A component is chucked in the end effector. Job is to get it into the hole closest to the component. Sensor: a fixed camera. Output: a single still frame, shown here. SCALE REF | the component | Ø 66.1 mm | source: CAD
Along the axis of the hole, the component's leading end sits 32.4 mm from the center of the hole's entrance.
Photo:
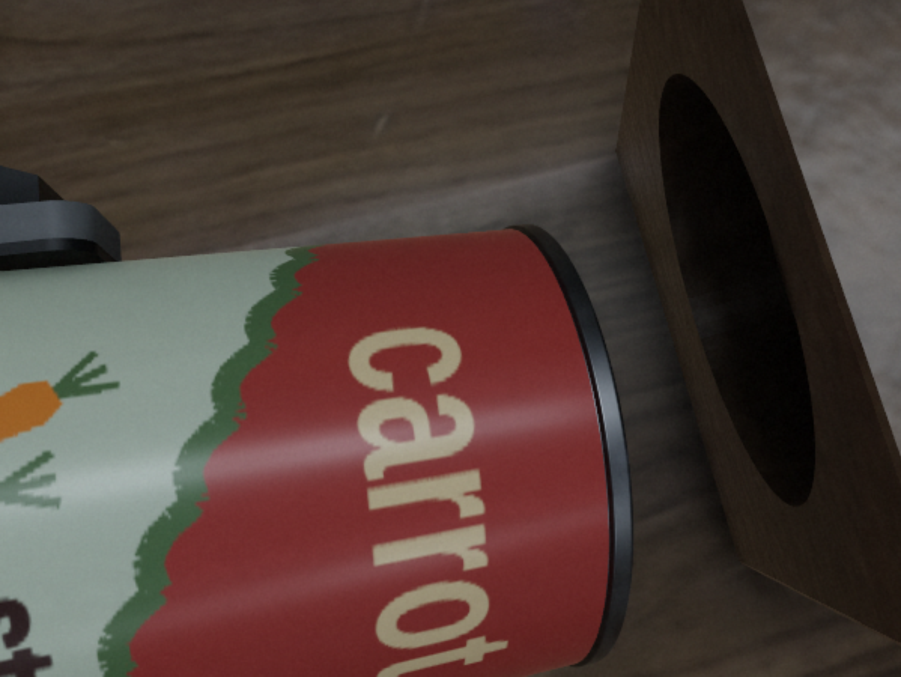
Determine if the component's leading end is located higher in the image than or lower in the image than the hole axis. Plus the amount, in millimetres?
Lower, 14 mm
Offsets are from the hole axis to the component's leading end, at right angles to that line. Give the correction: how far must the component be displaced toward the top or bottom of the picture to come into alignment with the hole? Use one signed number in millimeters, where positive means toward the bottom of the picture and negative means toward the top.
-14 mm
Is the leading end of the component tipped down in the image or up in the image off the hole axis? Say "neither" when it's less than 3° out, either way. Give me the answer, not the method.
Down
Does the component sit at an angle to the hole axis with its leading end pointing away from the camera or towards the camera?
Away
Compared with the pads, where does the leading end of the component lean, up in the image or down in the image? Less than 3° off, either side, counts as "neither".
neither
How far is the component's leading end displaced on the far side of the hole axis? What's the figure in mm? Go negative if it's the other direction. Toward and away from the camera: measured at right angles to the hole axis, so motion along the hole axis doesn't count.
5
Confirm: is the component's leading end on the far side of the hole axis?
Yes
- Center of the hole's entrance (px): [724, 288]
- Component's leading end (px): [546, 435]
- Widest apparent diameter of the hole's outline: 447 px
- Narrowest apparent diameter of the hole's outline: 98 px
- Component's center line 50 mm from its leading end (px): [201, 492]
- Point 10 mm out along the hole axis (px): [663, 305]
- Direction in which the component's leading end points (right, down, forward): [0.93, -0.08, 0.35]
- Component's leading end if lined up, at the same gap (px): [522, 343]
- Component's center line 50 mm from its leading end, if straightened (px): [227, 525]
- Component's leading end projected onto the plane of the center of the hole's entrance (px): [744, 380]
